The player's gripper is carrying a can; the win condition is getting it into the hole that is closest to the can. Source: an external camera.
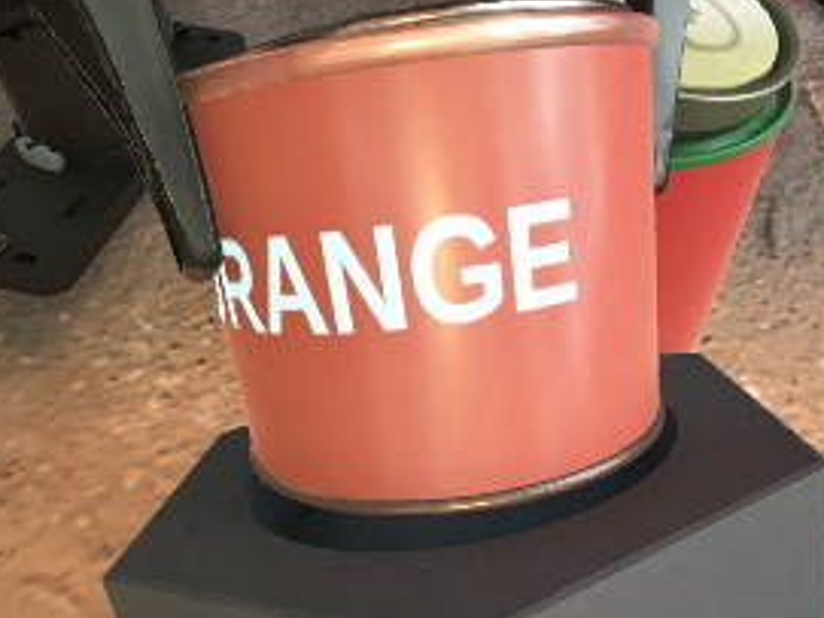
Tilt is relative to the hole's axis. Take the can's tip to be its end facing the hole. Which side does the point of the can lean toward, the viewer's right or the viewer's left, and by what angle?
The viewer's left, 3.3°
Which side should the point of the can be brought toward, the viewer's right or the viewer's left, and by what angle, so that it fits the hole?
The viewer's right, 3.3°
